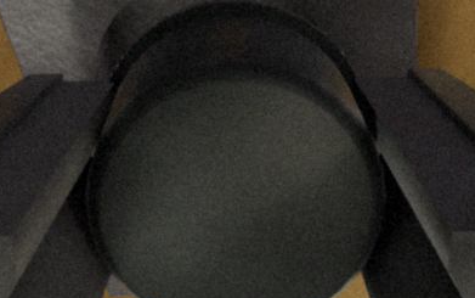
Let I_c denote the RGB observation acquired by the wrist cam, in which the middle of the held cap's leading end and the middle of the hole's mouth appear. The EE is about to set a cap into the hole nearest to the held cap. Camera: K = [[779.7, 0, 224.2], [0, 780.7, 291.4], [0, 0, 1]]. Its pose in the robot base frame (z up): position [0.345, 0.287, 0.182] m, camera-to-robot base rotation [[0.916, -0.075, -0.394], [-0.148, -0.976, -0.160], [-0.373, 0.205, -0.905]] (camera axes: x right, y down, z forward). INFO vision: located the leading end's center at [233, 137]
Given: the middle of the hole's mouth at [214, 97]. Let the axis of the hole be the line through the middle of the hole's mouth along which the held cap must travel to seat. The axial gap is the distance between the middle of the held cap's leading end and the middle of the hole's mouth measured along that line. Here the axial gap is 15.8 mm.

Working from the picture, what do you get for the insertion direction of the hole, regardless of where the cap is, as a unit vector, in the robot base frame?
[-0.21, 0.52, -0.83]
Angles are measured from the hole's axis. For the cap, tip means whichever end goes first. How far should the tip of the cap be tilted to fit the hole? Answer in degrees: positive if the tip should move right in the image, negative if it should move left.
+2°
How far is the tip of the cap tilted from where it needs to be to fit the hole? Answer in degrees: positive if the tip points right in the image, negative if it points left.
-2°
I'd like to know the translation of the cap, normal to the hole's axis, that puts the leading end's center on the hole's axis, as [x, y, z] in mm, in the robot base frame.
[-3.9, -0.9, 0.4]
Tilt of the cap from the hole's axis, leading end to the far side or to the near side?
Far side
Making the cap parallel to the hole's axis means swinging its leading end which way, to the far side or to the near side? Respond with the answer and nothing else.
Near side
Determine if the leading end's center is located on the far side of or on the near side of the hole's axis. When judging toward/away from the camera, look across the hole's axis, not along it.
Near side
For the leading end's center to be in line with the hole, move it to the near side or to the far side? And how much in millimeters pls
Far side, 2.2 mm
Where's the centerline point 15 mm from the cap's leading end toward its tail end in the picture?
[234, 179]
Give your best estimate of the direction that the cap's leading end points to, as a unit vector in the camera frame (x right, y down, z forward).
[0.00, -0.52, 0.85]
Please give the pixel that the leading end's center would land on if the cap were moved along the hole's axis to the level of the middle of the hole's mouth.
[236, 86]
